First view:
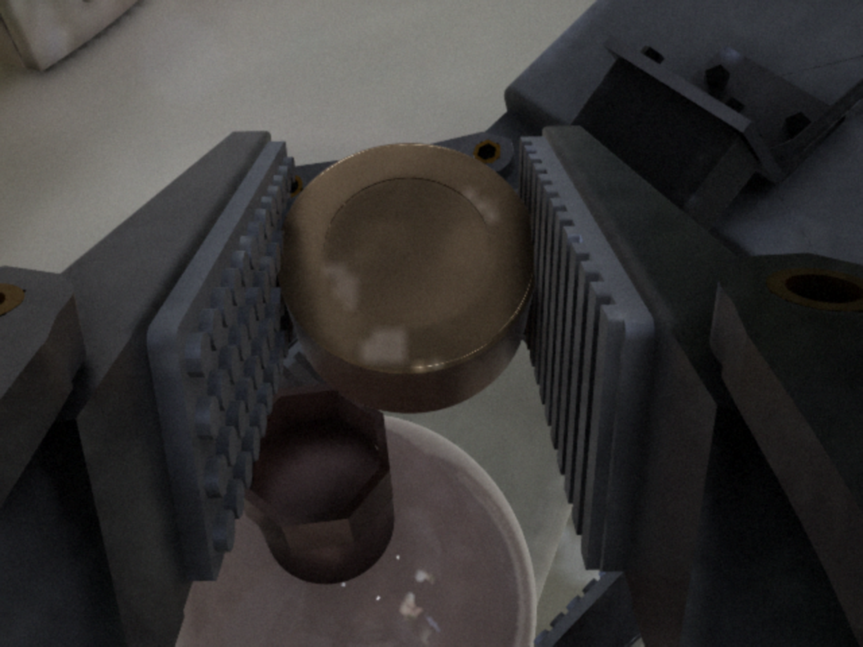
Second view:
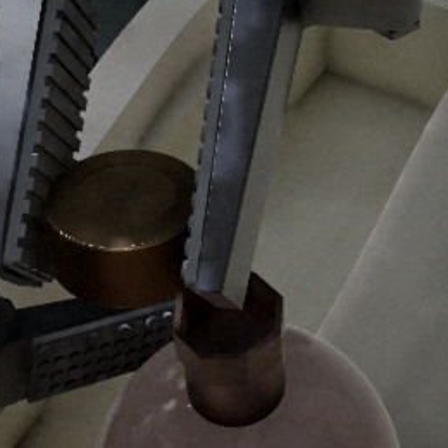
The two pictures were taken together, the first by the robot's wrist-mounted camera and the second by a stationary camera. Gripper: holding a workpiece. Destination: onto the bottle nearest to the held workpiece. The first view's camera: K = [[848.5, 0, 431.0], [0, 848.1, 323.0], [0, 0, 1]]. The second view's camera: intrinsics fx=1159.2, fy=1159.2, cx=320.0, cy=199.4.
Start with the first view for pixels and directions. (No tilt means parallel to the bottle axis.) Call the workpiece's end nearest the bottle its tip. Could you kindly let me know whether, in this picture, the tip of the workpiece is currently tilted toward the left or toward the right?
The tip is tilted toward the right.

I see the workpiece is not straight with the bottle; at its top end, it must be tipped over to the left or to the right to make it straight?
It must be tipped to the right.

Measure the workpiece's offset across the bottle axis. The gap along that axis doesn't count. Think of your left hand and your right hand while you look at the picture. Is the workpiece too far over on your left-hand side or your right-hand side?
It's too far over on the right-hand side.

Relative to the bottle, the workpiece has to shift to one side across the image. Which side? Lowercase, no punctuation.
left

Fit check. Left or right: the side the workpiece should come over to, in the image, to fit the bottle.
Left

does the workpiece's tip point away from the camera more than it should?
yes

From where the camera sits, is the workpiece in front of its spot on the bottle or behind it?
behind

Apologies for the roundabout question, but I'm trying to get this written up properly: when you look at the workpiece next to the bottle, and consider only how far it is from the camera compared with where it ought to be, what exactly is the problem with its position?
It's too far from the camera
